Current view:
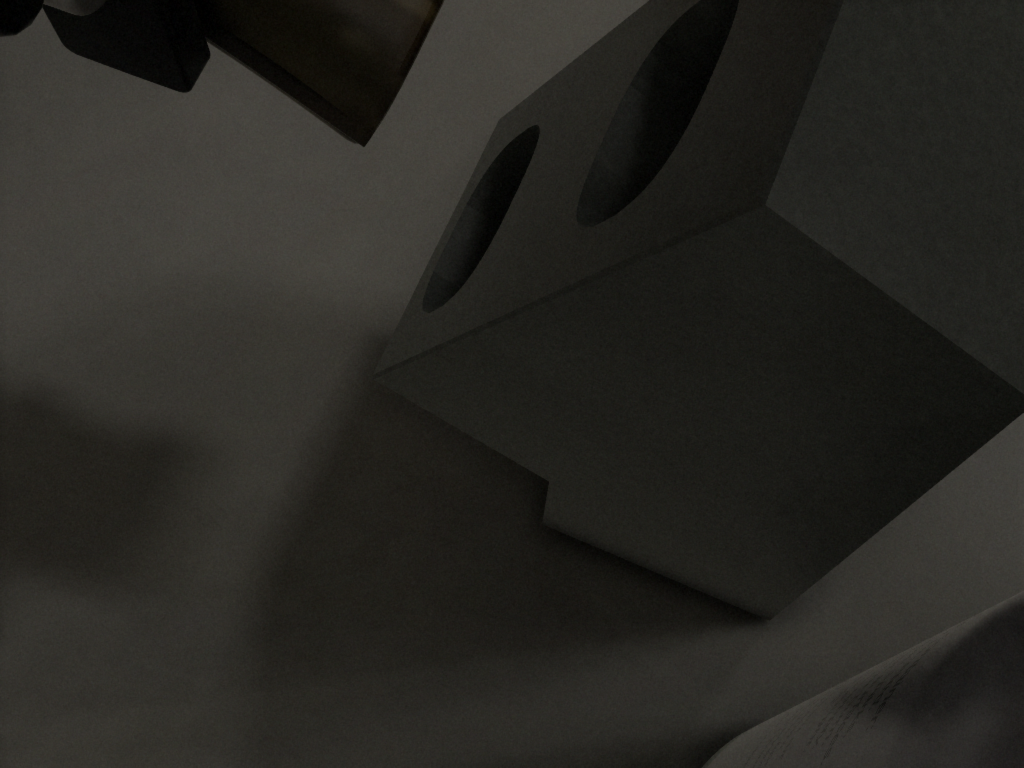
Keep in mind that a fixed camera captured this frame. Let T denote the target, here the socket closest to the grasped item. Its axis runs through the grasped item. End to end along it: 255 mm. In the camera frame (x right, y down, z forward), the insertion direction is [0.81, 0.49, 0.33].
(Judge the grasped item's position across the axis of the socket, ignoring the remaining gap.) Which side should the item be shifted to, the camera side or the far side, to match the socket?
The far side, 10.3 mm.

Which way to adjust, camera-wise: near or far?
Far.

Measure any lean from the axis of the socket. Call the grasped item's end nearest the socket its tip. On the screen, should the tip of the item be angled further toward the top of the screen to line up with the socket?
No

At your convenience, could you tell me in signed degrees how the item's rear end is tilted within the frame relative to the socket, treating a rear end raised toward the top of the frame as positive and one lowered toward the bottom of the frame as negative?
-4°
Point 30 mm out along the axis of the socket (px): (332, 122)
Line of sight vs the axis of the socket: 77°
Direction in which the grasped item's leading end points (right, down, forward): [0.85, 0.46, 0.26]

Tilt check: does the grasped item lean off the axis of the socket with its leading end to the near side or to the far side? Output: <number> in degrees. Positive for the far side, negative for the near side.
-4
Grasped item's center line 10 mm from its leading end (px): (355, 26)
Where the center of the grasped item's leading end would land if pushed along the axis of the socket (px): (541, 150)
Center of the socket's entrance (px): (479, 218)
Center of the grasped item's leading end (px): (411, 60)
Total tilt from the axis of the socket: 5°
